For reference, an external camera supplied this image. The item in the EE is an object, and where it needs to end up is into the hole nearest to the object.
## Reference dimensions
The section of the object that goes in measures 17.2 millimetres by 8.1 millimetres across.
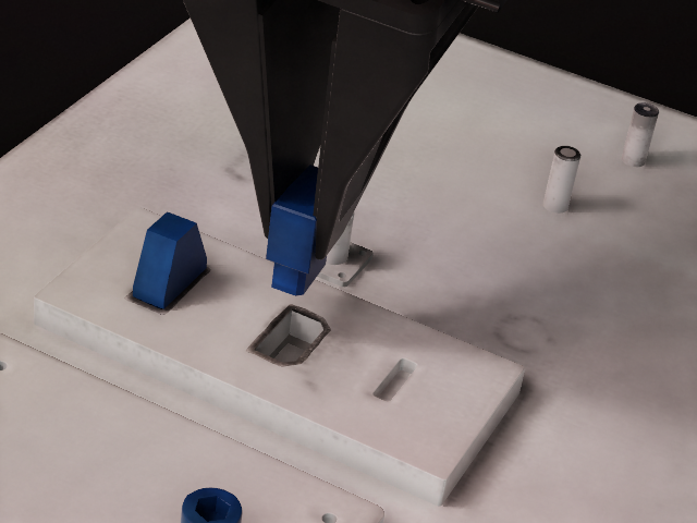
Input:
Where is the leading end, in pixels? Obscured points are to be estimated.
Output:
[299, 274]
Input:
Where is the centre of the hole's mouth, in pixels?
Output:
[291, 336]
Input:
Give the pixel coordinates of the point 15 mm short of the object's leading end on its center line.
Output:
[306, 226]
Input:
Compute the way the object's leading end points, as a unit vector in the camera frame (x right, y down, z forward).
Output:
[-0.12, 0.79, 0.61]
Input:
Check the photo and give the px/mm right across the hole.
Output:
4.0
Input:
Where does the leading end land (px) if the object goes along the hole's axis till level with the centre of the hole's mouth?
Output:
[294, 316]
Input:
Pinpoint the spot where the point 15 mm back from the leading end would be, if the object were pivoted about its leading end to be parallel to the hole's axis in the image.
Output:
[306, 226]
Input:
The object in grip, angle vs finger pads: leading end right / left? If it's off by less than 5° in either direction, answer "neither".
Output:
neither
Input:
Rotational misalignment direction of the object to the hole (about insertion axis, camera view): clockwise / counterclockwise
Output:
counterclockwise
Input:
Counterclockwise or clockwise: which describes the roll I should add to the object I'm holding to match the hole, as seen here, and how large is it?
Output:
Clockwise, 5°.
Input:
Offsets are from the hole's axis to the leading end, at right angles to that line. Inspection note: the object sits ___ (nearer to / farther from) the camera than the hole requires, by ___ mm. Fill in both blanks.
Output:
Farther from, 8.3 mm
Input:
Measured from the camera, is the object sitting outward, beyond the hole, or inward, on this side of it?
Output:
Outward
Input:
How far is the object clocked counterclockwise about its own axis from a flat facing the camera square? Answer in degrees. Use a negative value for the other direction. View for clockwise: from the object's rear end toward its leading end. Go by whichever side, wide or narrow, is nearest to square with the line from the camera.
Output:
-19
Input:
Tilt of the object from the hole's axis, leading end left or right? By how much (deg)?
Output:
0°
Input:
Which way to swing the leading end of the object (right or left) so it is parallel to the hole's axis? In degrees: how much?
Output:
0°
